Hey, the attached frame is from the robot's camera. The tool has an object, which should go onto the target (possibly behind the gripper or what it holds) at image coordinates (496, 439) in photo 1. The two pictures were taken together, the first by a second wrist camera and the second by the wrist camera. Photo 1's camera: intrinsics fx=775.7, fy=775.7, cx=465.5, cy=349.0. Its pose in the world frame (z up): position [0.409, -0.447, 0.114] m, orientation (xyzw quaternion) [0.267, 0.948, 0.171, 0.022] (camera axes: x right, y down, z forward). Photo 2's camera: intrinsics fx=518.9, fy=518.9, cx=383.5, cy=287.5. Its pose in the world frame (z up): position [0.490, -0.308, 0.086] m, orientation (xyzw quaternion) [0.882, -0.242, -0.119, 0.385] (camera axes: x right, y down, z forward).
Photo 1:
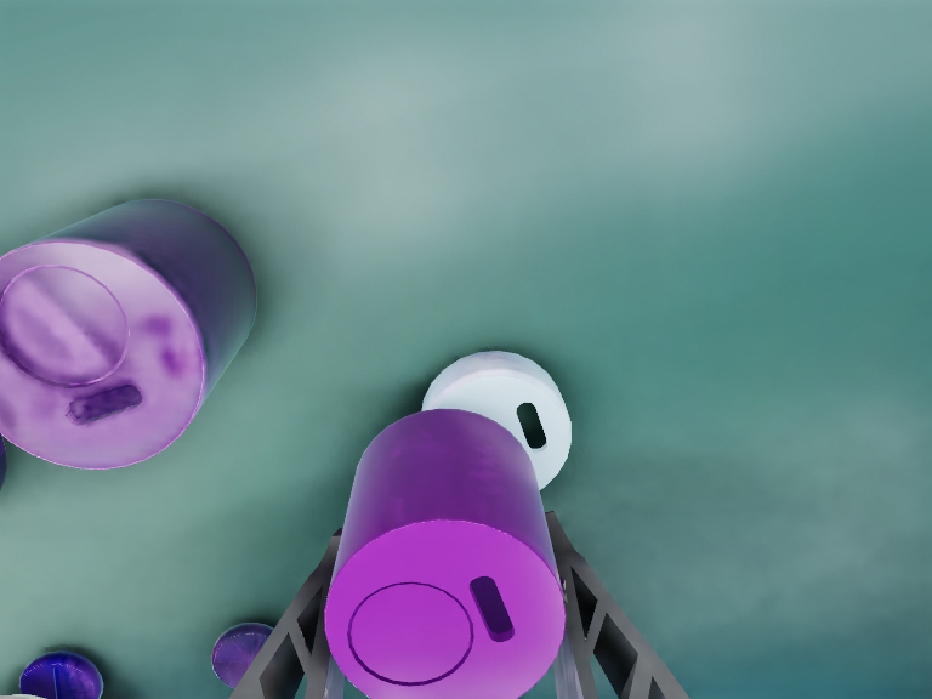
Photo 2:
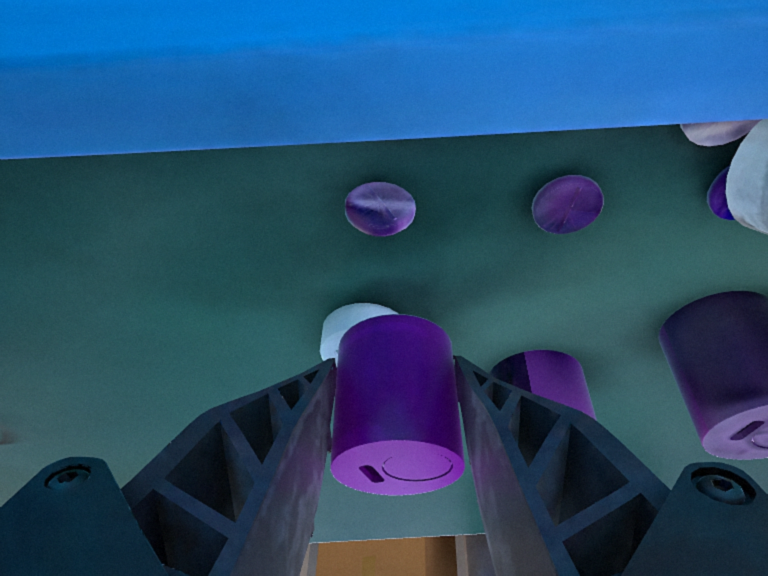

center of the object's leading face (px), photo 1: (445, 491)
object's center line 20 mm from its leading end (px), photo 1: (445, 571)
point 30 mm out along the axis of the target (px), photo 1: (519, 556)
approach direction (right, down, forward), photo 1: [-0.05, -0.34, 0.94]
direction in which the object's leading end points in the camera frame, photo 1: [-0.02, -0.33, 0.94]
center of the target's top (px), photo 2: (364, 355)
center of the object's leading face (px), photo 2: (395, 349)
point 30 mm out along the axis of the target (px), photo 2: (357, 469)
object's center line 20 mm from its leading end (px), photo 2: (396, 425)
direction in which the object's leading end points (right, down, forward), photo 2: [0.00, -0.74, 0.67]
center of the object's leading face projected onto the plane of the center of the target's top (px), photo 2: (395, 339)
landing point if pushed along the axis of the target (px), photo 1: (445, 481)
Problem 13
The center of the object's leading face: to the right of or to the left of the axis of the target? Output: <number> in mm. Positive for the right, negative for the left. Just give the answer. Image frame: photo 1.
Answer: -8.5
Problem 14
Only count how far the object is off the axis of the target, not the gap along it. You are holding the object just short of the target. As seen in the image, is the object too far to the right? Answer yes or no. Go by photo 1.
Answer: No
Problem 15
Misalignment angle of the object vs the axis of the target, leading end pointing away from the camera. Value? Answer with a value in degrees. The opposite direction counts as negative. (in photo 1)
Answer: 1
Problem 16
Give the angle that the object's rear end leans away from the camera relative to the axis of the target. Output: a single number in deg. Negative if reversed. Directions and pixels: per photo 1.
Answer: -1
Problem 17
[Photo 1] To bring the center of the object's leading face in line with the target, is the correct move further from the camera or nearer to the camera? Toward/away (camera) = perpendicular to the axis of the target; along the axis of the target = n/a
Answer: nearer
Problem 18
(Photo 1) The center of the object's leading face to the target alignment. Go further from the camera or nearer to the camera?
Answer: nearer
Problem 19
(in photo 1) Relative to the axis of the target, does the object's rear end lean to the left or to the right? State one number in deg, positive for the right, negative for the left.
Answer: -1
